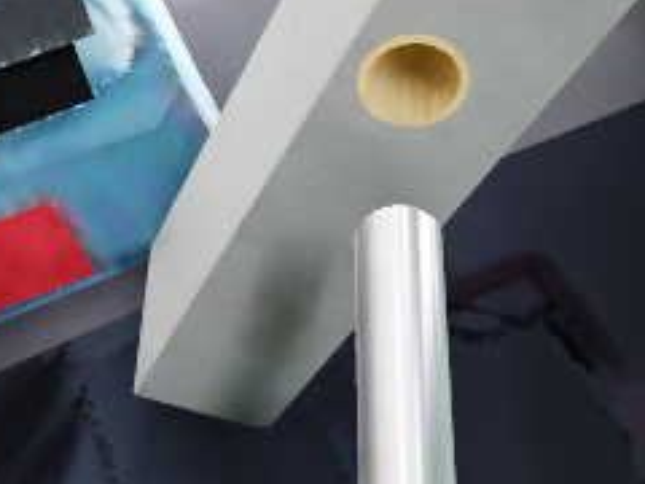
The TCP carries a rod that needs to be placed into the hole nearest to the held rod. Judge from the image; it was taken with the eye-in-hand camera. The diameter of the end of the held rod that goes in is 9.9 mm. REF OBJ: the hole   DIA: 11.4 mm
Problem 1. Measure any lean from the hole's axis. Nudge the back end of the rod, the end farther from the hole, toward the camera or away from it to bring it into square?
Toward the camera
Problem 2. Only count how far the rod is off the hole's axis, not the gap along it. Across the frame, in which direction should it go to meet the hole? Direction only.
right
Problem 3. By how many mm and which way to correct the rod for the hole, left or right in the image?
2.3 mm right
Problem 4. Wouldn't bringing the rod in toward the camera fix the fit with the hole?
Yes
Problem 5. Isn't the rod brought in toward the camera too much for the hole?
No
